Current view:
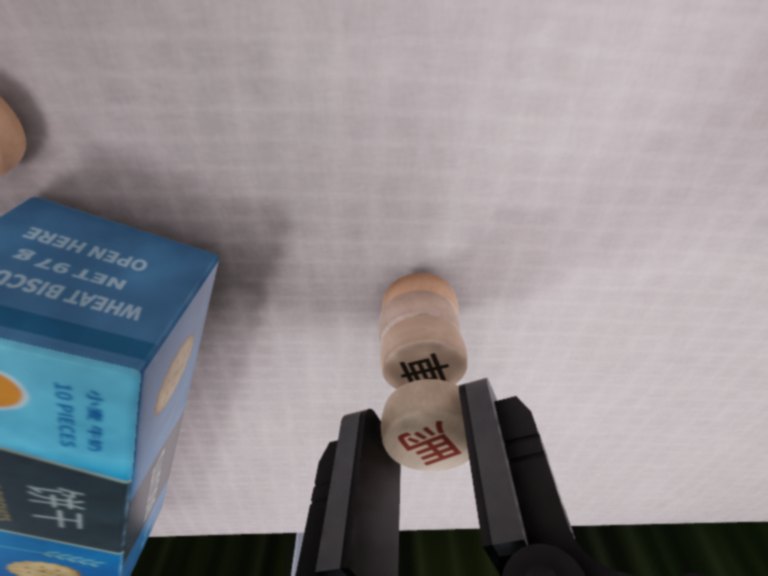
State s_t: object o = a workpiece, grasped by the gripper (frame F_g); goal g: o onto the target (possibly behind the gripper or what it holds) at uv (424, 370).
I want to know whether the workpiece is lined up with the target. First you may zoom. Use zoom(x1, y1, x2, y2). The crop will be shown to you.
zoom(320, 280, 510, 470)
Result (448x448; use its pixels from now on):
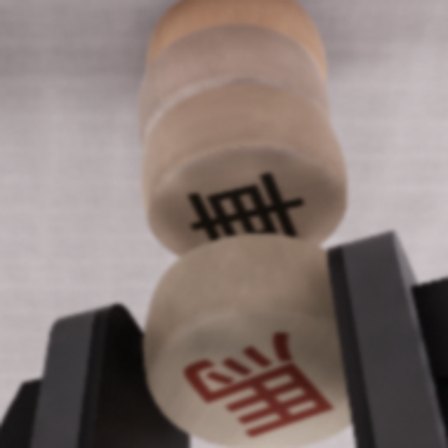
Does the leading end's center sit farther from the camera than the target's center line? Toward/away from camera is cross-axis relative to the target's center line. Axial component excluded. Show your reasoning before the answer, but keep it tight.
Leading end at (258, 306), target at (246, 214)
Gap along the axis ≈ 10.9 mm
Pushed straight on, it lands at (248, 227)
Its miss has a component of 13.5 px farther from the camera
Scale that way ≈ 5.14 px/mm
Offset = 13.5 / 5.14 = 2.6 mm
Answer: Yes
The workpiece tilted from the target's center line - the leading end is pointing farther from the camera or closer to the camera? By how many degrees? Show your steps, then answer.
If it were straight, the workpiece would be seen about 57° from end-on
It's seen about 50° from end-on
Its tail end leans 57 - 50 = 7° closer to the camera, so its leading end points farther from the camera
Answer: Farther, 7°
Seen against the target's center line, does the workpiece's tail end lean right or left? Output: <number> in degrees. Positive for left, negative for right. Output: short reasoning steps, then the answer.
Leading end at (258, 306)
10 mm back along its center line: (262, 382)
If it were straight, that would be at (268, 389)
The difference has a component of 5.0 px left
At about 9.57 px/mm, that's 5.0 / 9.57 = 0.5 mm
Its tail end leans asin(0.5 / 10) = 3° that way, so its leading end points right
Answer: +3
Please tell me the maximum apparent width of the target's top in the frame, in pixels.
205 px
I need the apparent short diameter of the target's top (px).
127 px
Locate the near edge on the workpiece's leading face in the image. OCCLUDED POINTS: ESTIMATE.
(249, 229)
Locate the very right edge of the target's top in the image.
(350, 203)
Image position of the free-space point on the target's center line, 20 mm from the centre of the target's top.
(265, 368)
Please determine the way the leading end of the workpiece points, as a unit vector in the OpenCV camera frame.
[0.05, -0.55, 0.83]
